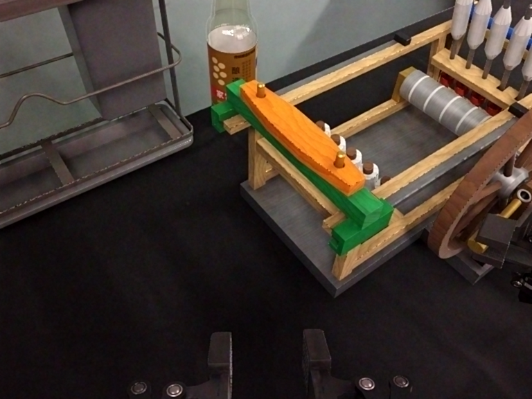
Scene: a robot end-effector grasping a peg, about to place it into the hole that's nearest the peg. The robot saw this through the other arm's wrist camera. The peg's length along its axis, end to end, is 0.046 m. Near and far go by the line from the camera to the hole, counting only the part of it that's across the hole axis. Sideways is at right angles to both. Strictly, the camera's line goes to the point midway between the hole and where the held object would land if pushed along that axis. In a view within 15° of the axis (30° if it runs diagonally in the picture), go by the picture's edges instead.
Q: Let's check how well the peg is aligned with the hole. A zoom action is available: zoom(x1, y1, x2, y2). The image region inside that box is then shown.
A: zoom(432, 160, 532, 260)
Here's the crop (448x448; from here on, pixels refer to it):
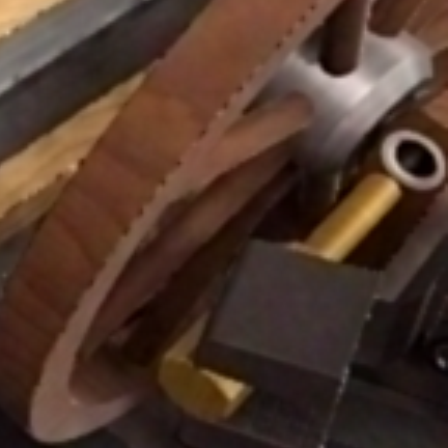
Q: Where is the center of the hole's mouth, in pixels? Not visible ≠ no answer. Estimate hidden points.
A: (413, 160)
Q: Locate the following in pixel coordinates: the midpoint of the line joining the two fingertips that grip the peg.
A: (203, 337)
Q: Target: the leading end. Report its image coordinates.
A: (385, 184)
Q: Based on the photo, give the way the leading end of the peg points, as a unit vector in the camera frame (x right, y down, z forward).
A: [0.74, -0.59, 0.33]
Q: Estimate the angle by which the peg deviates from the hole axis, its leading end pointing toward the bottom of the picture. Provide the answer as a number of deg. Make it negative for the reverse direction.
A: -7
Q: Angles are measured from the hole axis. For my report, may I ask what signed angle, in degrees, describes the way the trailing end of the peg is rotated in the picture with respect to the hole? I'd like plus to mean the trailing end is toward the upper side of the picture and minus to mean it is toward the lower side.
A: -7°
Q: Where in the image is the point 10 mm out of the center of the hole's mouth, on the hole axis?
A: (371, 192)
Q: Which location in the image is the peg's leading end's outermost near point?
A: (396, 176)
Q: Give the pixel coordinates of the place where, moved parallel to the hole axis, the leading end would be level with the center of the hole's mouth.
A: (416, 160)
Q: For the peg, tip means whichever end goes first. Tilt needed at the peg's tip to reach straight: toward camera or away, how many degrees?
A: Away, 5°
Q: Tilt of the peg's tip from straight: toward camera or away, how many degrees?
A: Toward, 5°
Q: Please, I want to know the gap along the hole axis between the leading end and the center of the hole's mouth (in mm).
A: 7.2 mm
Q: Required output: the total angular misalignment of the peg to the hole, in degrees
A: 9 degrees
